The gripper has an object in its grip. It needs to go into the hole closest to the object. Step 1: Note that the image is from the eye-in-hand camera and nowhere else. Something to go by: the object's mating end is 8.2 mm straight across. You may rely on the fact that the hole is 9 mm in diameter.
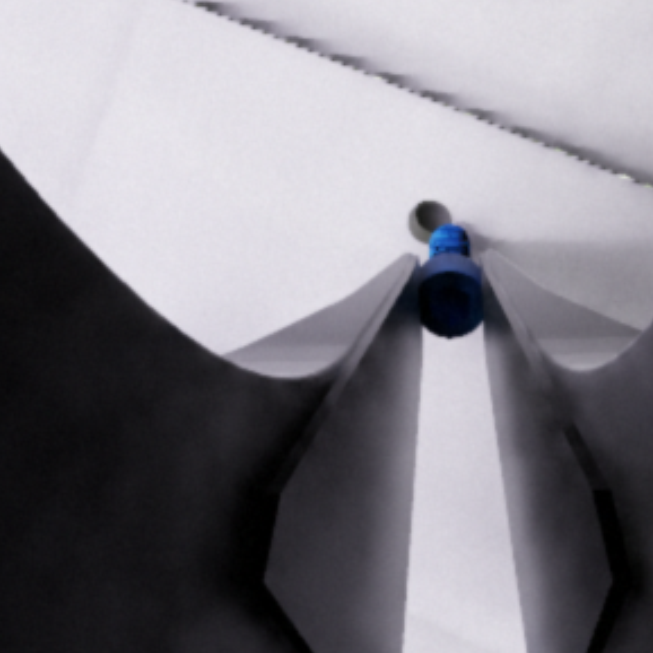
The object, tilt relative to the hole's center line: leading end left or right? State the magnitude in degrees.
Left, 3 degrees
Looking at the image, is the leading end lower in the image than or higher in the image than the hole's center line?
Lower
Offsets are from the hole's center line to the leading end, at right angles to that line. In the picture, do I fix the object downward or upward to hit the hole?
Fix it upward in the picture.
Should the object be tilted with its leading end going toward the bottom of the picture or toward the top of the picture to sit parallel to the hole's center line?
Down
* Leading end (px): (449, 241)
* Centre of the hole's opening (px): (430, 222)
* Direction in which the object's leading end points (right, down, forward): [0.06, -0.29, 0.96]
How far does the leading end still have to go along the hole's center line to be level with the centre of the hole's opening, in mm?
Can't tell exactly when looking along the axis: roughly 0 to 14 mm. A side view would help.
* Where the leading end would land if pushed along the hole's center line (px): (450, 240)
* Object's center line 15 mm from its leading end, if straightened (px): (444, 256)
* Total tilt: 12 degrees
